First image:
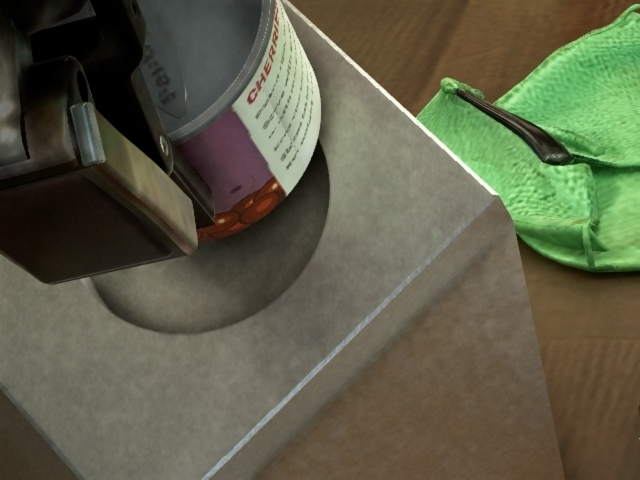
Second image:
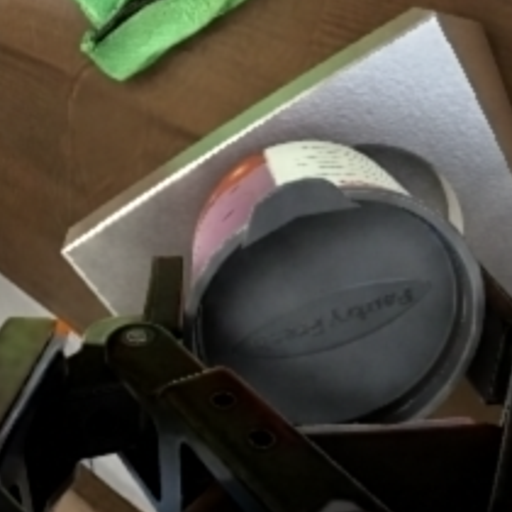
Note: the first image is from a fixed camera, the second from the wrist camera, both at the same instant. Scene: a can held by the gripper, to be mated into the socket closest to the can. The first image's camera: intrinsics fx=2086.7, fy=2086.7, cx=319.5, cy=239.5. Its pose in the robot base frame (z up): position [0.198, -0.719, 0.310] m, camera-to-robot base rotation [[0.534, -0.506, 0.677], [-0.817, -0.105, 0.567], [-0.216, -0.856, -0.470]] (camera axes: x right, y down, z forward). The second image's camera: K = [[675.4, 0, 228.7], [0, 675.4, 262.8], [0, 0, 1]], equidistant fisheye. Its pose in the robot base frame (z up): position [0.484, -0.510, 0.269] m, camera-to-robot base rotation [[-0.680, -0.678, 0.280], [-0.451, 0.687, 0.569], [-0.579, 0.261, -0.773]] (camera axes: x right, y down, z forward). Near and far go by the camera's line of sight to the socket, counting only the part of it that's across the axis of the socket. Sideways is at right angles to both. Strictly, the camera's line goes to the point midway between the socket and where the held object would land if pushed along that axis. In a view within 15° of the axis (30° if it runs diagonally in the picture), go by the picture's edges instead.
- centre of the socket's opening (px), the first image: (194,201)
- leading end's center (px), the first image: (196,123)
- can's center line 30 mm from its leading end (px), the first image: (153,69)
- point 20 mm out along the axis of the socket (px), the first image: (165,170)
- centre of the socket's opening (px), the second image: (360,252)
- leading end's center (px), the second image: (302,245)
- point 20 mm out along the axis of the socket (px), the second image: (379,282)
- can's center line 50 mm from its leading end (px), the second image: (338,336)
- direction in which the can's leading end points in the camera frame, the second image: [-0.05, -0.41, 0.91]
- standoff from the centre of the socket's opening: 2.9 mm
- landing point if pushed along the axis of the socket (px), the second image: (301,241)
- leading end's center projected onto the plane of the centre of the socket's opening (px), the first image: (200,128)
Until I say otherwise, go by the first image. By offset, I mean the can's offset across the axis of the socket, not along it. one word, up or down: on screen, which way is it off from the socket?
up
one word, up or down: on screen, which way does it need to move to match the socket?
down
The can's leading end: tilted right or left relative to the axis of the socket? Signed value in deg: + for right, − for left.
0
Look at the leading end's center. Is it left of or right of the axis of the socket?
right
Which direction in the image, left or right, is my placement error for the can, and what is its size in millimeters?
Right, 1.0 mm
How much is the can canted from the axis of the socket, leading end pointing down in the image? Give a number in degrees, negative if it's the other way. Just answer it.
1
